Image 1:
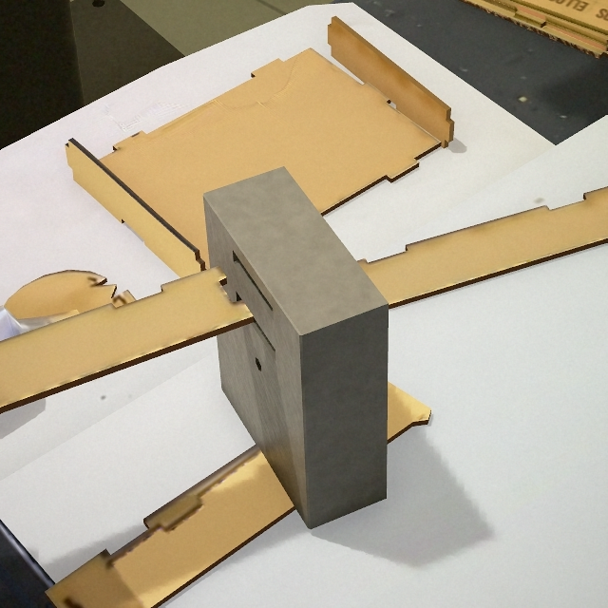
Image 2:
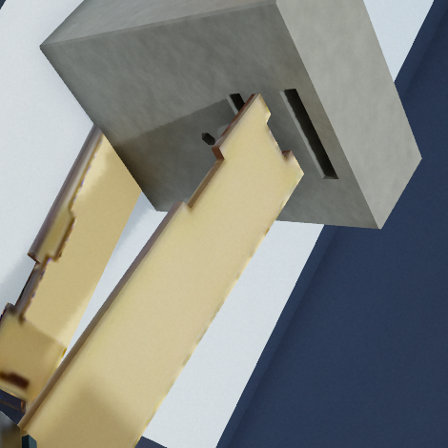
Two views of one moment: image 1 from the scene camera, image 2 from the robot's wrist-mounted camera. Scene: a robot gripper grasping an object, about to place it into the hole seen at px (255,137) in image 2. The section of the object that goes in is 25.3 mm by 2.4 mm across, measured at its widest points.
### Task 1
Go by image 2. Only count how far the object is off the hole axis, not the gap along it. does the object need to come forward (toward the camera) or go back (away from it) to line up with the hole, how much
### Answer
back, 12 mm
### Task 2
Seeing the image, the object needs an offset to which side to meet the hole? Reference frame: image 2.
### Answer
The left
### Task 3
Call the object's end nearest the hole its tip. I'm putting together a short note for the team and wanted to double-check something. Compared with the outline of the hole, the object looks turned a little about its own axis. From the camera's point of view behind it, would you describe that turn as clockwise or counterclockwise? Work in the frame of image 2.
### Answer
Counterclockwise
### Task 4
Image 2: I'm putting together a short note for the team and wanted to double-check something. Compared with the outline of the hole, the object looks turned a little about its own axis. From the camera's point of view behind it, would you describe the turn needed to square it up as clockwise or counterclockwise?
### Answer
Clockwise
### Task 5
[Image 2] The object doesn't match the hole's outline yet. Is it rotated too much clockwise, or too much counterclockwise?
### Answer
It's rotated too much counterclockwise.
